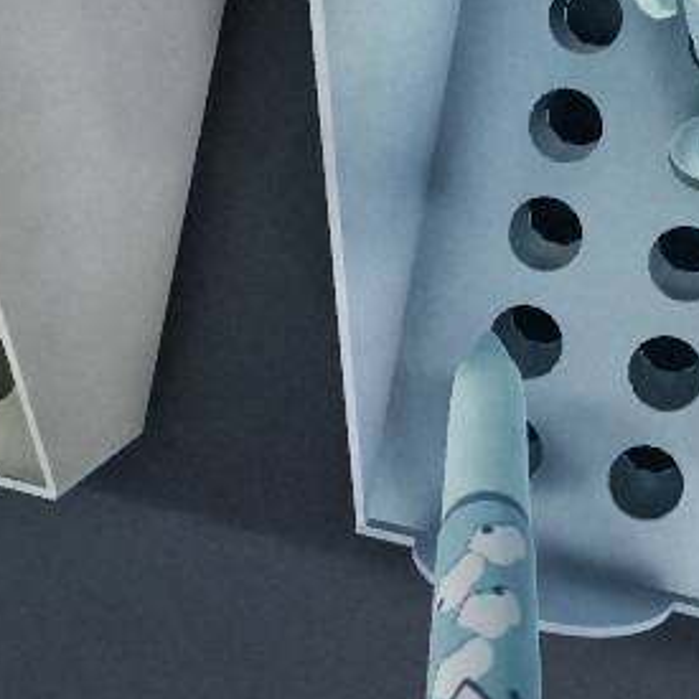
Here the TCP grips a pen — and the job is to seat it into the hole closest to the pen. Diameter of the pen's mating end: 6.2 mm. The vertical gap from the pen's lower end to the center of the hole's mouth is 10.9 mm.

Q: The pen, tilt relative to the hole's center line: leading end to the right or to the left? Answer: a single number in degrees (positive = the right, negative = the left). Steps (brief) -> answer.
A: Leading end at (488, 337)
50 mm back along its center line: (485, 531)
If it were straight, that would be at (407, 443)
The difference has a component of 74.6 px to the right
At about 8.55 px/mm, that's 74.6 / 8.55 = 8.7 mm
Its tail end leans asin(8.7 / 50) = 10° that way, so its leading end points to the left
Final answer: -10

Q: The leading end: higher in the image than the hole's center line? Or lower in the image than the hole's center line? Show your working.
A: Leading end at (488, 337), hole at (525, 342)
Gap along the axis ≈ 10.9 mm
Pushed straight in, it lands at (501, 320)
Its miss has a component of 20.7 px toward the top of the picture
Scale that way ≈ 6.47 px/mm
Offset = 20.7 / 6.47 = 3.2 mm
Final answer: higher

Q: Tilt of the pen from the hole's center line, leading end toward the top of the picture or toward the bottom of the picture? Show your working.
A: Leading end at (488, 337)
50 mm back along its center line: (485, 531)
If it were straight, that would be at (407, 443)
The difference has a component of 89.9 px toward the bottom of the picture
At about 8.79 px/mm, that's 89.9 / 8.79 = 10.2 mm
Its tail end leans asin(10.2 / 50) = 12° that way, so its leading end points toward the top of the picture
Final answer: up
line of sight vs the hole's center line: 17°
